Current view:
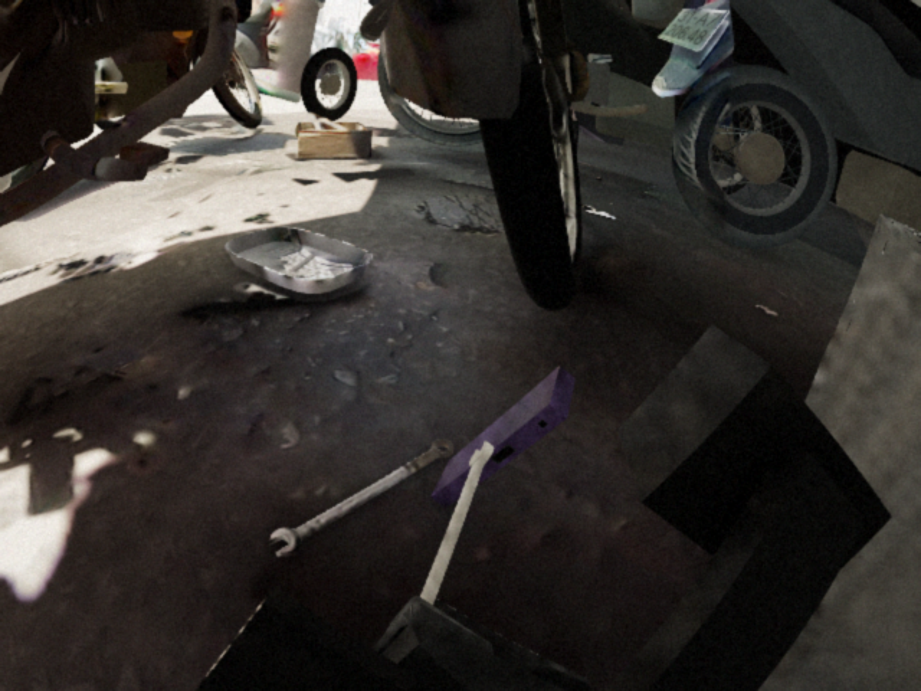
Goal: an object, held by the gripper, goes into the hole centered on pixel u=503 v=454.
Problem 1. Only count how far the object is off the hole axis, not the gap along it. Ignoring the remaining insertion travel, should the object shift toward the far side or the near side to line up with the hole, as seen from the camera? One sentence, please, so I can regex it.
It should shift toward the far side.
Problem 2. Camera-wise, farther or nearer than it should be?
Nearer
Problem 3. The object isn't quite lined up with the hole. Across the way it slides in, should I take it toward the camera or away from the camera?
away
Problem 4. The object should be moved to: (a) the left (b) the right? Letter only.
b
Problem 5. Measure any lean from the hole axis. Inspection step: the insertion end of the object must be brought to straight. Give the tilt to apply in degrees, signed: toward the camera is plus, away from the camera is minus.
7°
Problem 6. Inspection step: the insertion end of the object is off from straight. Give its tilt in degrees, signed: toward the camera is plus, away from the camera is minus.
-7°
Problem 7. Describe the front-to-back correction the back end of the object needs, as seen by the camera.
Leaning away from the camera
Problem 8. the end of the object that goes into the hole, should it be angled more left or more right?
right
